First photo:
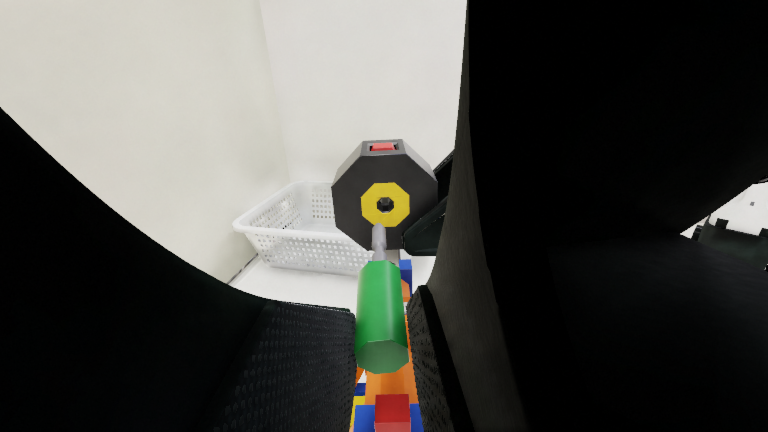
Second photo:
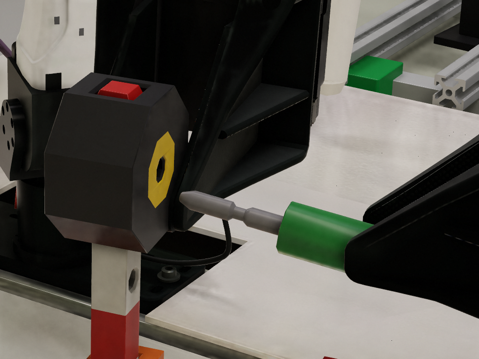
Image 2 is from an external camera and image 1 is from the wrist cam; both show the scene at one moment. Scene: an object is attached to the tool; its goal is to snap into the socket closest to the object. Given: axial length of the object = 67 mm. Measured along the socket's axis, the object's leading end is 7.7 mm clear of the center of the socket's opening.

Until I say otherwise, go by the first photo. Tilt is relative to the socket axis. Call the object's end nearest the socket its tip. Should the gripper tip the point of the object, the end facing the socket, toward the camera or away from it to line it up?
Away from it
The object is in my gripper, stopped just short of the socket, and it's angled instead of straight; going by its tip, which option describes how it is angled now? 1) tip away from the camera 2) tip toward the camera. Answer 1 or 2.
2
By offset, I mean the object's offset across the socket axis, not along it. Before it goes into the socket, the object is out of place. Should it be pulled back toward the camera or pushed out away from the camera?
Pulled back
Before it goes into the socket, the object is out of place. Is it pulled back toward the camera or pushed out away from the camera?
Pushed out
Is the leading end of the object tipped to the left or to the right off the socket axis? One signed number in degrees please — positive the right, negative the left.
0
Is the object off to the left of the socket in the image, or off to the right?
It's off to the left.
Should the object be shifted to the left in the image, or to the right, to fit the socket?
It should be shifted to the right.
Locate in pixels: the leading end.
(378, 225)
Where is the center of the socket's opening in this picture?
(385, 205)
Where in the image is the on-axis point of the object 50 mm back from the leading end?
(380, 311)
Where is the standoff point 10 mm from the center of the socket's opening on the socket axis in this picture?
(386, 214)
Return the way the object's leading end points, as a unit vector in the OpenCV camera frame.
[-0.03, -0.53, 0.85]
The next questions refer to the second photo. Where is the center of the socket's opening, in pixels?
(161, 169)
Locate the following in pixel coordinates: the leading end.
(180, 196)
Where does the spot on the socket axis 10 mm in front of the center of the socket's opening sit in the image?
(192, 175)
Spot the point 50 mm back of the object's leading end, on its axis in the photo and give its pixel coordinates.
(338, 242)
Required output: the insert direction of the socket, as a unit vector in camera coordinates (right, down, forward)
[-0.95, -0.16, 0.26]
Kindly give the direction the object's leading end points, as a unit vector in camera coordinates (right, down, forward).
[-0.94, -0.27, 0.21]
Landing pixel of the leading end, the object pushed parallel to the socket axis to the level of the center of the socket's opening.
(156, 192)
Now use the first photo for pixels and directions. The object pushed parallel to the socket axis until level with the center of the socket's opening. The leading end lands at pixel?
(378, 217)
